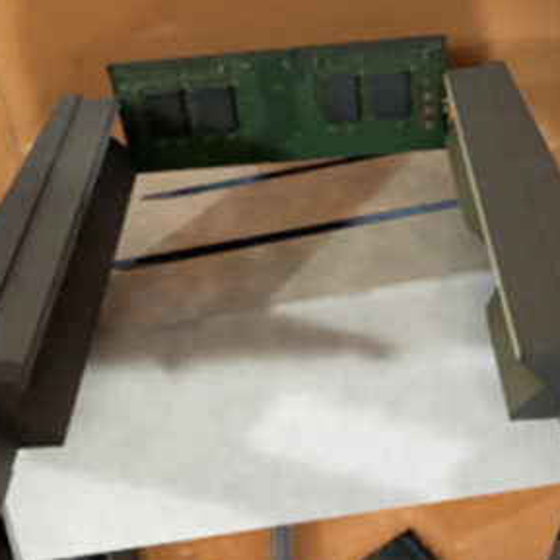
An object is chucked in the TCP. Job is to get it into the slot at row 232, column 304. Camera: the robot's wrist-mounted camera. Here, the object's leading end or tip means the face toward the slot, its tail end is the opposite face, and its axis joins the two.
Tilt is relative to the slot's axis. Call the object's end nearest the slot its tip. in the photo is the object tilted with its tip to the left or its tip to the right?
left

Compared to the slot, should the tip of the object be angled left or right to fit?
Right.

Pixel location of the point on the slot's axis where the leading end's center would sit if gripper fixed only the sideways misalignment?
(293, 184)

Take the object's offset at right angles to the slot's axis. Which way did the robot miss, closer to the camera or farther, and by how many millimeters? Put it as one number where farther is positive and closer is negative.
+12.0 mm

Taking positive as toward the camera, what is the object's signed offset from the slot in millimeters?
-12.0 mm

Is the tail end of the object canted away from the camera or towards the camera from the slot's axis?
Towards

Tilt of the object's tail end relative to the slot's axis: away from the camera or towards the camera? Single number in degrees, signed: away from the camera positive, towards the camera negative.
-16

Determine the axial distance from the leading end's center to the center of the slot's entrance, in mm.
10.6 mm

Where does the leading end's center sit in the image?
(290, 161)

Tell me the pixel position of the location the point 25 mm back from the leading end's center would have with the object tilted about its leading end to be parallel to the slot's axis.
(265, 54)

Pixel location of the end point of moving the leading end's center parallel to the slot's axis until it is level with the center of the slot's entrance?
(300, 205)

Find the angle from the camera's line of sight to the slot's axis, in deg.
61°
